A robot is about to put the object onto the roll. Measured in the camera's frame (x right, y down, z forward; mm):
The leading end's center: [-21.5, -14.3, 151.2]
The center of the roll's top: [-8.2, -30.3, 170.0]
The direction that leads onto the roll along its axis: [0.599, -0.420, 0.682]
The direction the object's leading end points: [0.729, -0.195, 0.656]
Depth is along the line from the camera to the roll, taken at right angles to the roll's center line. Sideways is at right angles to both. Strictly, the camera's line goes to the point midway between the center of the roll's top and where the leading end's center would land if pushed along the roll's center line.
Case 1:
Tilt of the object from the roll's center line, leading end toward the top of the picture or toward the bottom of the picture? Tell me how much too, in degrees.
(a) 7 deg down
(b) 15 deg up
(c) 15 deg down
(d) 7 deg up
c

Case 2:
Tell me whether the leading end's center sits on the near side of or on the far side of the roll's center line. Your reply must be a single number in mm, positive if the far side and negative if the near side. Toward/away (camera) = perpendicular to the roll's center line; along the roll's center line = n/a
-1

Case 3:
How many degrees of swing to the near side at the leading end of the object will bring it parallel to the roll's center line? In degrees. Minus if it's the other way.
-4

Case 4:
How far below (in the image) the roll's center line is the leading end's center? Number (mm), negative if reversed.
5
